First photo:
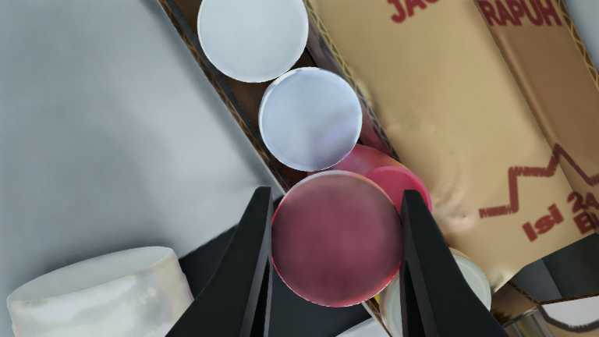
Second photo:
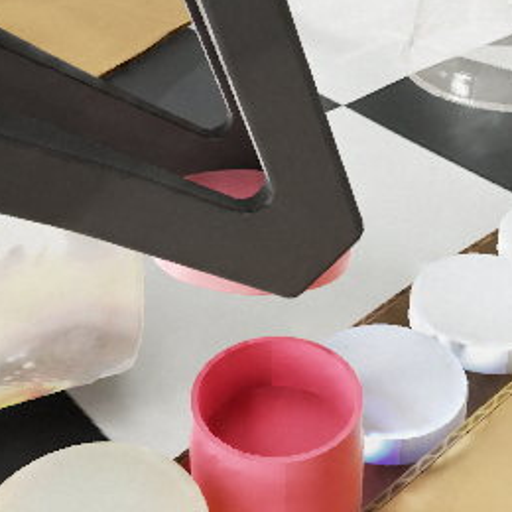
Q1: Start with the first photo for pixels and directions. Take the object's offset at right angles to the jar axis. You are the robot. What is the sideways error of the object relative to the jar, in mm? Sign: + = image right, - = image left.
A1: -16.5 mm
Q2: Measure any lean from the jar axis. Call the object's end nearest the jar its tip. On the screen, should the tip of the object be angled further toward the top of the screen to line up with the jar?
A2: Yes
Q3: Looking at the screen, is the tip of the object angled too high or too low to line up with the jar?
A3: Too low
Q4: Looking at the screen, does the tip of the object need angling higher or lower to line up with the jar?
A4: Higher
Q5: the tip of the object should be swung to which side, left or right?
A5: left
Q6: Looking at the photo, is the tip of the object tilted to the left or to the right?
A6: To the right.
